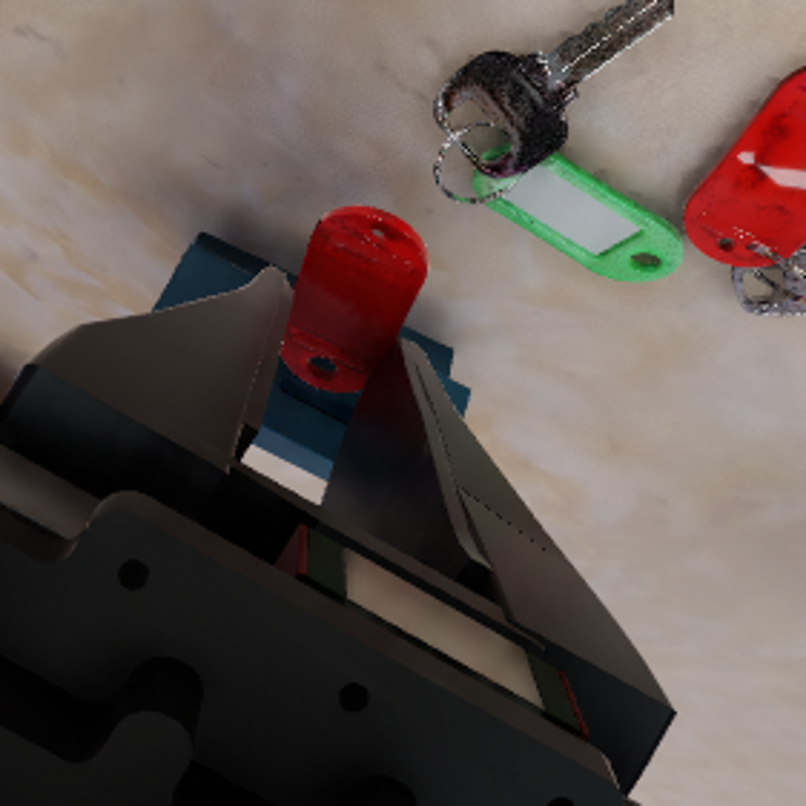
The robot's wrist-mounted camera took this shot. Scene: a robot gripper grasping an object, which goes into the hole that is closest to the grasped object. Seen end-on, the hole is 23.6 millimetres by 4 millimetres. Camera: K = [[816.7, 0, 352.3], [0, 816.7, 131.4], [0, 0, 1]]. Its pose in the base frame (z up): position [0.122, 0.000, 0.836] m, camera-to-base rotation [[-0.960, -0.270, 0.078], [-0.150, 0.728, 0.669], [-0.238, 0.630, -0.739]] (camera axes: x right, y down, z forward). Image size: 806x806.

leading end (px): (315, 382)
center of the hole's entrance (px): (329, 405)
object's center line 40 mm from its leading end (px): (371, 251)
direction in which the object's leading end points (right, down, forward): [-0.27, 0.77, 0.58]
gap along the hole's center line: 0.009 m
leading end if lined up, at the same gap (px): (341, 395)
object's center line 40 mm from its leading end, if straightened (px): (380, 324)
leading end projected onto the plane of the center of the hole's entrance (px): (304, 392)
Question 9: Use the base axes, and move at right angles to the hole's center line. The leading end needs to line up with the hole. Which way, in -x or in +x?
-x
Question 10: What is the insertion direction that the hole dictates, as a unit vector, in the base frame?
[0.23, 0.95, -0.22]
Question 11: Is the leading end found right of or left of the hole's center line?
left
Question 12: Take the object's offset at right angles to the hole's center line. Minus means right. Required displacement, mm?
-6 mm
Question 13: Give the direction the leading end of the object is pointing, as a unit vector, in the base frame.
[0.10, 0.99, 0.12]
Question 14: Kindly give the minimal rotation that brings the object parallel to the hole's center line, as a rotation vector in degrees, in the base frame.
[-19, 3, -7]
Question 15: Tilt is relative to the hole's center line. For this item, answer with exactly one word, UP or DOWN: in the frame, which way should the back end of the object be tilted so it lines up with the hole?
DOWN
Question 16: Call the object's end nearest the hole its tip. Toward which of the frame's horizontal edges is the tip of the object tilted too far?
Toward the bottom edge
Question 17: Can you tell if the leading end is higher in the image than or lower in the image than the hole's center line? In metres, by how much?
higher, 0.002 m
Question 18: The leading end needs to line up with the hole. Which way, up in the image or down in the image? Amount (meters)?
down, 0.002 m
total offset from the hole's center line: 0.006 m
